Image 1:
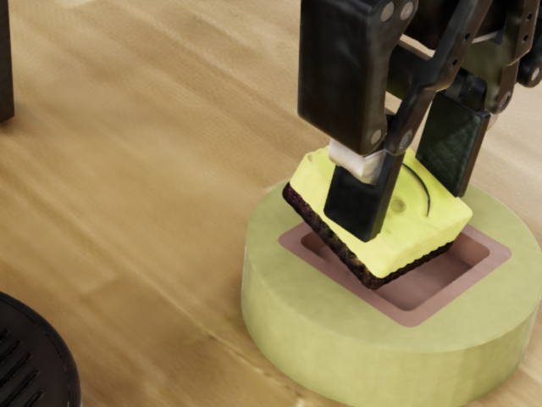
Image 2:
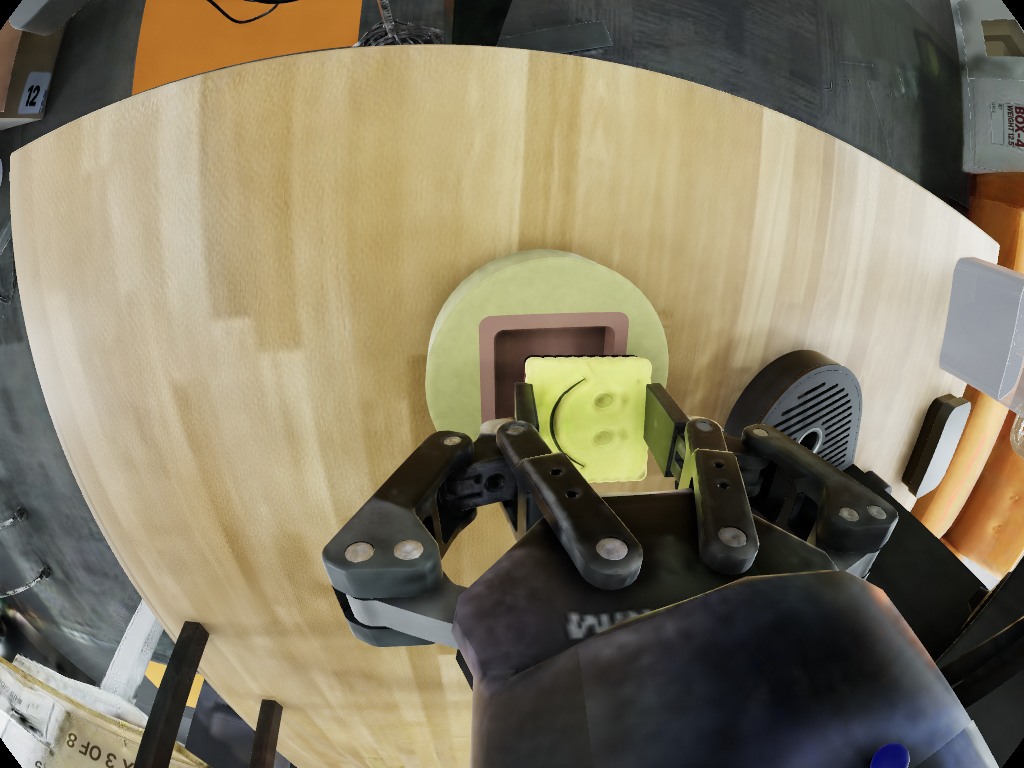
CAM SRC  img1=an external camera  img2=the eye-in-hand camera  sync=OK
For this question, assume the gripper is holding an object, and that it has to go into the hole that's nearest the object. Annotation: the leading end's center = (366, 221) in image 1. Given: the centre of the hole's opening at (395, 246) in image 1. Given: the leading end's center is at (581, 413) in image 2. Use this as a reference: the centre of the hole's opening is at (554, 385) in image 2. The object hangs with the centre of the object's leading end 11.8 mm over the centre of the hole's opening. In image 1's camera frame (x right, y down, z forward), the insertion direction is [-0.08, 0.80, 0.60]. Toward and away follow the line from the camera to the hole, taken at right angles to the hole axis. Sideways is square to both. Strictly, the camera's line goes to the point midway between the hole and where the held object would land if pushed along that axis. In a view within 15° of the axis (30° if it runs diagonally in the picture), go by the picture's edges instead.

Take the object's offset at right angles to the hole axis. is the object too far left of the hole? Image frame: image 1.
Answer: yes
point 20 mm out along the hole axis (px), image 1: (403, 205)
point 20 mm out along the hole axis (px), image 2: (565, 405)

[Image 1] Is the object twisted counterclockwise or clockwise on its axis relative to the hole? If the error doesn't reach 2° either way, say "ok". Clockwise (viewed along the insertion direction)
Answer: ok
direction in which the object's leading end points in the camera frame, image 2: [0.00, -0.12, 0.99]

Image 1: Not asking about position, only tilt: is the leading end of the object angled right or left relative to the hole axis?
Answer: left

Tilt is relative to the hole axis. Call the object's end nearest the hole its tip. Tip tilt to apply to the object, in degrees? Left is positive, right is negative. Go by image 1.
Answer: -19°
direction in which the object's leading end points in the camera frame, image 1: [-0.39, 0.66, 0.64]

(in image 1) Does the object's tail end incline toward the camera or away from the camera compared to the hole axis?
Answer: toward

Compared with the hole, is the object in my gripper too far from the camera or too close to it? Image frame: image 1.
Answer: It's too close to the camera.

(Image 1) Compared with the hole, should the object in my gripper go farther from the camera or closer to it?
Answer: It should go farther from the camera.
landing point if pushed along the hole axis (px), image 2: (574, 401)
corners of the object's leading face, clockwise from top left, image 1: (277, 192), (362, 157), (452, 249), (370, 293)
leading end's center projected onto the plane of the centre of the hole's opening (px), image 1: (362, 246)
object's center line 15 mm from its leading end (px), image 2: (587, 420)
